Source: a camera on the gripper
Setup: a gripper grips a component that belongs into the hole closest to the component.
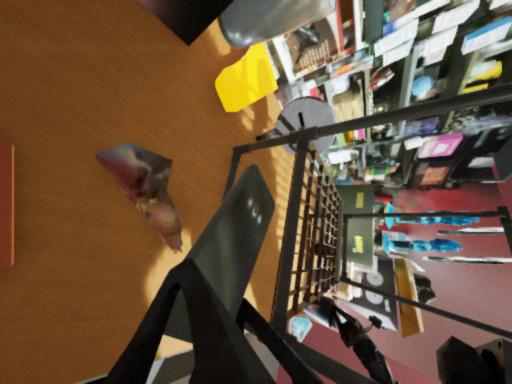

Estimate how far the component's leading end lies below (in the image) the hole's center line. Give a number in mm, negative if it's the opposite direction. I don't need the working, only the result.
-4.5
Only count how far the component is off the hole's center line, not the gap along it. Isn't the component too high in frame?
Yes
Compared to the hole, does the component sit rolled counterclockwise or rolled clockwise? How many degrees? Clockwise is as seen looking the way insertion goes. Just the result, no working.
0 degrees
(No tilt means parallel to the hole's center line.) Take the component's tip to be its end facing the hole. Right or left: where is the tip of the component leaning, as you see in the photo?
left
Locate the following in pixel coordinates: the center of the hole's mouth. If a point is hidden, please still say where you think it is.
(303, 131)
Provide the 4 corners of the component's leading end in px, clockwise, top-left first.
(250, 165), (257, 164), (275, 202), (269, 202)
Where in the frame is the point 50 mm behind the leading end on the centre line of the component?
(248, 217)
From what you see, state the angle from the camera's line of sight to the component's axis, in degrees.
46 degrees
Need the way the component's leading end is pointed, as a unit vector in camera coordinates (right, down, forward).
[0.35, -0.68, 0.65]
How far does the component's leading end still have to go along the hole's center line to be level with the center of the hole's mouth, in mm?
Hard to tell at this size: roughly 160 to 195 mm. A closer look would help.
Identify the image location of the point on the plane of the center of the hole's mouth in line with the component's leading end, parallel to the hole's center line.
(303, 129)
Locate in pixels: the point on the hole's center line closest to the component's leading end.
(263, 187)
